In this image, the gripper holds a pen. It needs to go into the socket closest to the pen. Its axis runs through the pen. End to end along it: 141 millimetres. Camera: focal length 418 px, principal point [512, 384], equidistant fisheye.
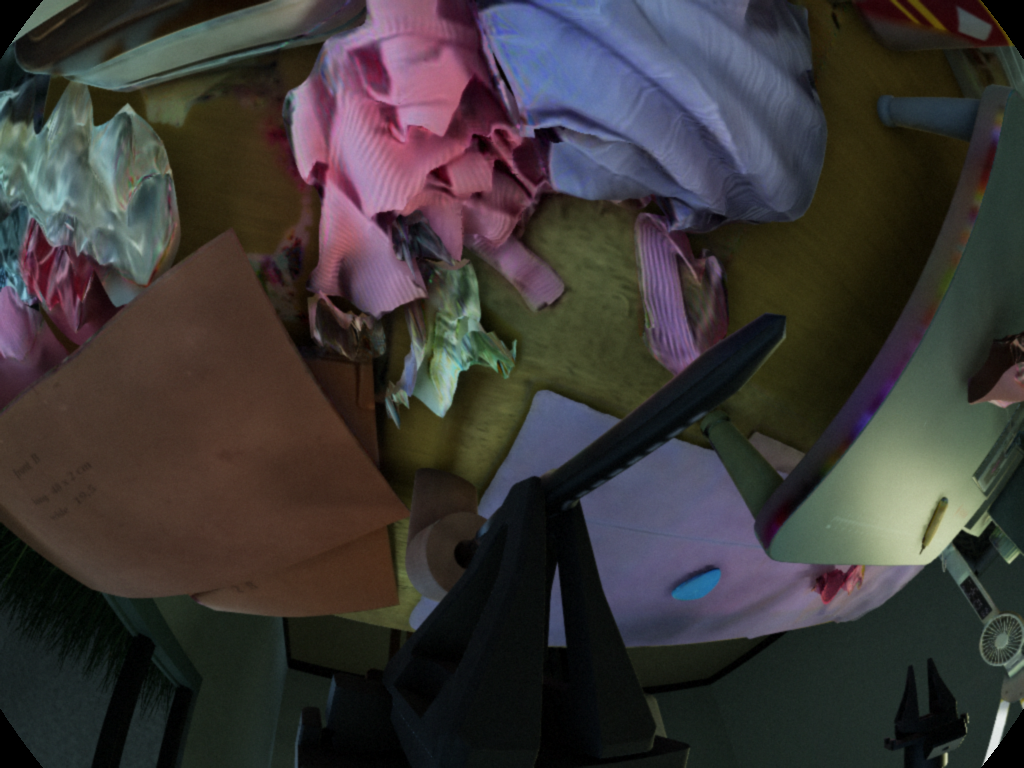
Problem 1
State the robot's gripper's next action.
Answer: Swing the pen's rear end 5 deg toward the bottom of the picture, pivoting on its leading end. Shift the pen 2.8 mm toward the bottom of the picture and 2.7 mm toward the viewer. Then push it straight in.
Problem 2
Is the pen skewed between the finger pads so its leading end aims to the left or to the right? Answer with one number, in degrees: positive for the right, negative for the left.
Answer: 1
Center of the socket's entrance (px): [469, 554]
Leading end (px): [474, 545]
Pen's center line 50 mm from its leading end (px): [536, 506]
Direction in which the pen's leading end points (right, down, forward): [-0.46, 0.55, 0.69]
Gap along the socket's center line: 2.5 mm
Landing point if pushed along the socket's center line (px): [471, 546]
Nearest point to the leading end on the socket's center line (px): [471, 554]
